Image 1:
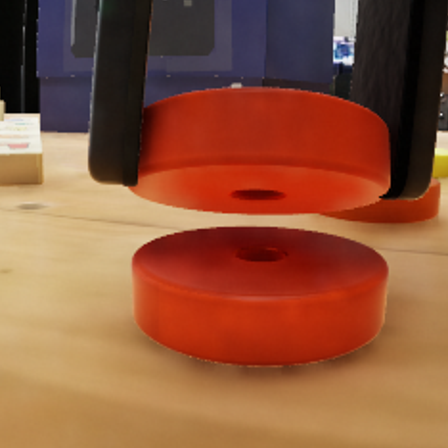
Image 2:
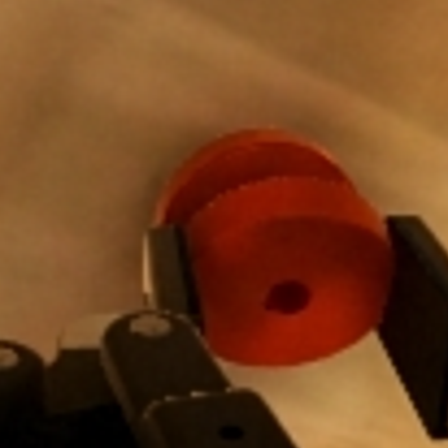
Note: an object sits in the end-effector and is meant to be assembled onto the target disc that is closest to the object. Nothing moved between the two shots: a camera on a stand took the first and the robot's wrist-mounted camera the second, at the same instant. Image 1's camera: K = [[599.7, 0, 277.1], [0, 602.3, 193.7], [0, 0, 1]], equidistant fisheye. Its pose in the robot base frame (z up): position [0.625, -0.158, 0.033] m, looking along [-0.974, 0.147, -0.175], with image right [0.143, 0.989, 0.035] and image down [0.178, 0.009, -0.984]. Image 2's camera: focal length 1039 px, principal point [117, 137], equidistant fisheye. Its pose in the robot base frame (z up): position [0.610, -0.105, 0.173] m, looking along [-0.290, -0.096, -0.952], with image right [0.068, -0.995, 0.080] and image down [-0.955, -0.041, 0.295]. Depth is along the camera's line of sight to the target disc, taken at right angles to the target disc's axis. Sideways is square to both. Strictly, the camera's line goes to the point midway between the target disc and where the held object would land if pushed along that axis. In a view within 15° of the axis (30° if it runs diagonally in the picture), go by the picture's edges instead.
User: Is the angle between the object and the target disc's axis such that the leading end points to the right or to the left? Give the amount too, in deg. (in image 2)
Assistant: 13° right

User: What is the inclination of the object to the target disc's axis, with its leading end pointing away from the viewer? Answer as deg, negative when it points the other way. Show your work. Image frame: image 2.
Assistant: Leading end at [280, 258]
10 mm back along its center line: [288, 302]
If it were straight, that would be at [294, 283]
The difference has a component of 15.3 px away from the viewer
At about 5.41 px/mm, that's 15.3 / 5.41 = 2.8 mm
Its rear end leans asin(2.8 / 10) = 16° that way, so its leading end points toward the viewer
=> -16
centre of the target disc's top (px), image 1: [260, 253]
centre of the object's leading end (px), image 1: [257, 195]
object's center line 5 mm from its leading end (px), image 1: [258, 160]
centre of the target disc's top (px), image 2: [264, 242]
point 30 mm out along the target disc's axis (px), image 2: [307, 320]
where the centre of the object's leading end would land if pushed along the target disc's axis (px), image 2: [269, 238]
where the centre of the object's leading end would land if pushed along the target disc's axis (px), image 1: [255, 255]

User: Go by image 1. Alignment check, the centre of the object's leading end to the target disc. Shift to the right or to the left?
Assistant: right

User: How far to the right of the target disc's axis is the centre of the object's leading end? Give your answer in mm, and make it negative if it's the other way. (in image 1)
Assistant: -0.6
